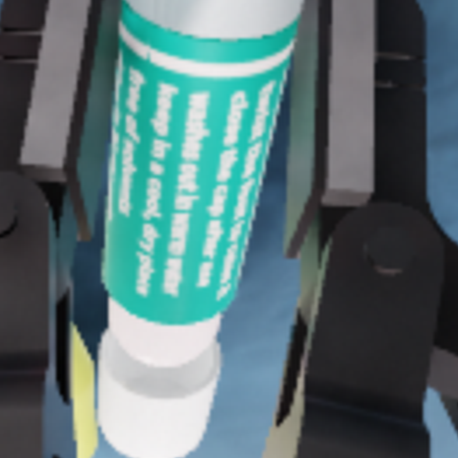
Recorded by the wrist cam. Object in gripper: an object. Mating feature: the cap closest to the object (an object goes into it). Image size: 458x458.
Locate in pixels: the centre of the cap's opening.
(160, 351)

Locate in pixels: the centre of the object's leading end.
(161, 332)

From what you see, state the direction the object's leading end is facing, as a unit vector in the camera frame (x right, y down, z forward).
[-0.06, 0.70, 0.72]

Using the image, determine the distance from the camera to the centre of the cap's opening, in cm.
18.0 cm

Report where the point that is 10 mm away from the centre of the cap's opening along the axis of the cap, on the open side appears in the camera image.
(165, 319)

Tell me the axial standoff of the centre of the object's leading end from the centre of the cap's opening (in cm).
0.82

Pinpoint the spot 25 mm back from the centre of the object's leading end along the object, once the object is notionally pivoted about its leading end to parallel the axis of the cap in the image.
(173, 242)

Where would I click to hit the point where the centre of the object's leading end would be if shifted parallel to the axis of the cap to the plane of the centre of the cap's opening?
(158, 357)

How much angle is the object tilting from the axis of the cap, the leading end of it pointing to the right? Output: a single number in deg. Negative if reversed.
-1

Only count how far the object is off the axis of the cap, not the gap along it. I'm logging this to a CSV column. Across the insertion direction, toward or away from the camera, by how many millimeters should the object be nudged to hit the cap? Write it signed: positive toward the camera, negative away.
-1.9

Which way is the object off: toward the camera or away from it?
Toward the camera, 1.9 mm.

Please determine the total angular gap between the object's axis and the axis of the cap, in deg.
1
